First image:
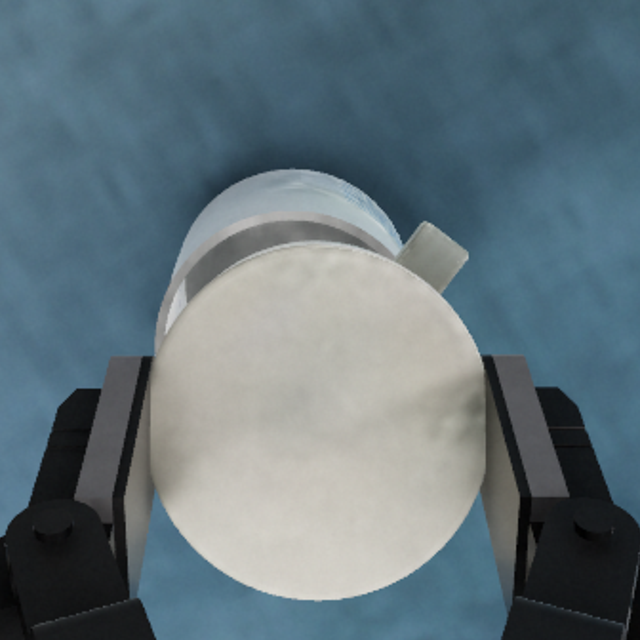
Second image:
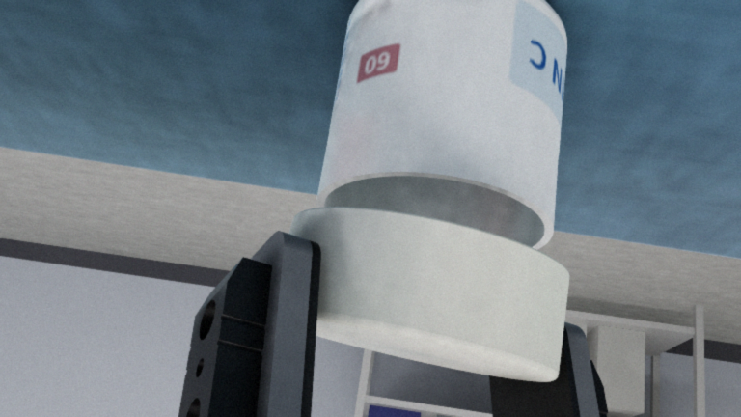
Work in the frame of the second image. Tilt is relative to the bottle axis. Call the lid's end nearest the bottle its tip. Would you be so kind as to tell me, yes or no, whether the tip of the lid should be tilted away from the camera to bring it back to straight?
Yes
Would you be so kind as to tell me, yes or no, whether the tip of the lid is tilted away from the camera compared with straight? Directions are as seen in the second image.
No
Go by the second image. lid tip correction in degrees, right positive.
-4
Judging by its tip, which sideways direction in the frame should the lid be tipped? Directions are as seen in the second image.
Left
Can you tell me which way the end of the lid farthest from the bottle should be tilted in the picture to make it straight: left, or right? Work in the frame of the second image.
Right
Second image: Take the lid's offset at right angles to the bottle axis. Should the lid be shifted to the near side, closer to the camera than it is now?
No
